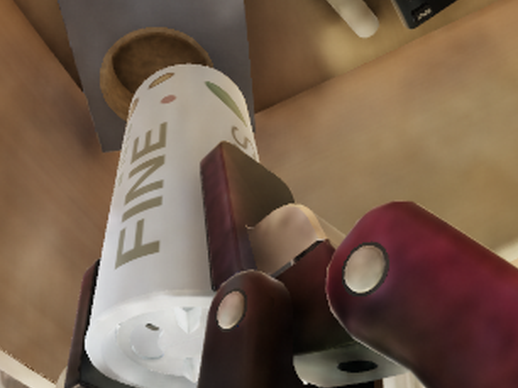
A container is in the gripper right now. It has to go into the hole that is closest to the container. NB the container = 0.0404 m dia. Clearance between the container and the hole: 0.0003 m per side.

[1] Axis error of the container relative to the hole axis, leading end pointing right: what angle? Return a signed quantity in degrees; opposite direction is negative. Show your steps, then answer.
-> Leading end at (188, 115)
50 mm back along its center line: (189, 214)
If it were straight, that would be at (191, 217)
The difference has a component of 1.7 px left
At about 3.91 px/mm, that's 1.7 / 3.91 = 0.4 mm
Its back end leans asin(0.4 / 50) = 0° that way
Answer: 0
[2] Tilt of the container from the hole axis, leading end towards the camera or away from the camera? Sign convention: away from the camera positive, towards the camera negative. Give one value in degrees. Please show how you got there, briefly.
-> Leading end at (188, 115)
50 mm back along its center line: (189, 214)
If it were straight, that would be at (191, 217)
The difference has a component of 3.3 px towards the camera
At about 2.8 px/mm, that's 3.3 / 2.8 = 1.2 mm
Its back end leans asin(1.2 / 50) = 1° that way, so its leading end points away from the camera
Answer: 1
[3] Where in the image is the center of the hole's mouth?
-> (157, 81)
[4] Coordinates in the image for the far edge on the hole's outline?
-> (156, 126)
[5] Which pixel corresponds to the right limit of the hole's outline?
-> (210, 83)
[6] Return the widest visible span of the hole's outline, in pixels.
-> 105 px
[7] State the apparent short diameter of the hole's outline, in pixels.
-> 93 px
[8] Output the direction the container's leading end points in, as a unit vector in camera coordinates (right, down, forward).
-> [0.03, -0.55, 0.84]
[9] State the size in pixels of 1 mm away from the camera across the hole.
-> 2.3
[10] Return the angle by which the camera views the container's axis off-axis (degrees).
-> 30°
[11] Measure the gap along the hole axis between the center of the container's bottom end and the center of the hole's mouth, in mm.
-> 23.0 mm
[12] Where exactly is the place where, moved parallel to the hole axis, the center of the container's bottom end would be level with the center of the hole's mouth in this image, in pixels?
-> (187, 84)
